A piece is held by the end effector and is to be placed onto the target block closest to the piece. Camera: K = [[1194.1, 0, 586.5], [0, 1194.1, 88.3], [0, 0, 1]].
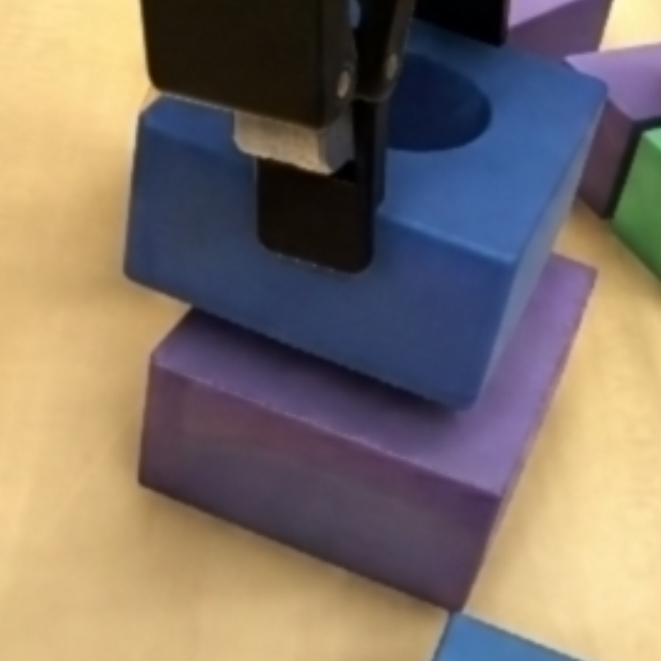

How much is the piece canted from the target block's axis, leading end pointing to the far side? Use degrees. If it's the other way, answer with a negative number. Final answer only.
-0.3
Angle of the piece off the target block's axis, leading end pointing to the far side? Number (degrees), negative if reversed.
-0.3
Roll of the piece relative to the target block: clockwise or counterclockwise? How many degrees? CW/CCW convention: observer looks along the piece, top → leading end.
0.1 deg counterclockwise
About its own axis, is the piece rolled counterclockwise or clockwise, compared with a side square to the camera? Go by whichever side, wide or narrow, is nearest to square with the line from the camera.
Clockwise
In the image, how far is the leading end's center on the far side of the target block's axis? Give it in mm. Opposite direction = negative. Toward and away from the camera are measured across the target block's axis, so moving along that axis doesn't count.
8.8
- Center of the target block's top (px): (399, 305)
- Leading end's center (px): (368, 239)
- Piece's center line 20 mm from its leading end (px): (383, 166)
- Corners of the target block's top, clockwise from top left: (317, 160), (602, 266), (506, 498), (144, 355)
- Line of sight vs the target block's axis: 48.0 deg
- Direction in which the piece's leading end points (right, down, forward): [-0.25, 0.83, 0.49]
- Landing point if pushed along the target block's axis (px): (361, 271)
